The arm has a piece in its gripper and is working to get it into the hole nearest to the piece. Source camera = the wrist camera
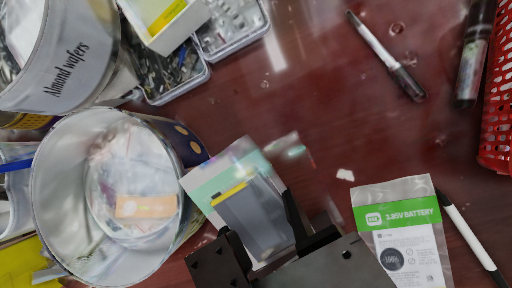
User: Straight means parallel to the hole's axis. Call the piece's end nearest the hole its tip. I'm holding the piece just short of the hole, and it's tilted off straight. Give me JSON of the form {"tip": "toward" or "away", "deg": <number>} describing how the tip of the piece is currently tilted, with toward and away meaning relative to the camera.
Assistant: {"tip": "away", "deg": 17.2}

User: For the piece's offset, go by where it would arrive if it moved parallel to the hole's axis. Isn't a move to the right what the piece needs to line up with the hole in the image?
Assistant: No

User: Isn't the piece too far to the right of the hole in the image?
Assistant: Yes

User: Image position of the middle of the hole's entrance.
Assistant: (283, 266)

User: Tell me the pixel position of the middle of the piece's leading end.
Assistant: (286, 254)

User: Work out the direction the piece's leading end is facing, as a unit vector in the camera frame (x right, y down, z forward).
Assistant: [0.57, 0.80, 0.19]

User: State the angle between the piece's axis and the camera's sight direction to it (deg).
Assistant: 50.8

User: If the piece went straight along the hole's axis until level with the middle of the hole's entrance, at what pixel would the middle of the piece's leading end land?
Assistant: (290, 259)

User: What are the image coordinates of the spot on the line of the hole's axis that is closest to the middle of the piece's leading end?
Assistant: (280, 261)

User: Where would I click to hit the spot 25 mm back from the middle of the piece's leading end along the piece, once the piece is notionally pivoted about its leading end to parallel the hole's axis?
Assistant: (271, 236)
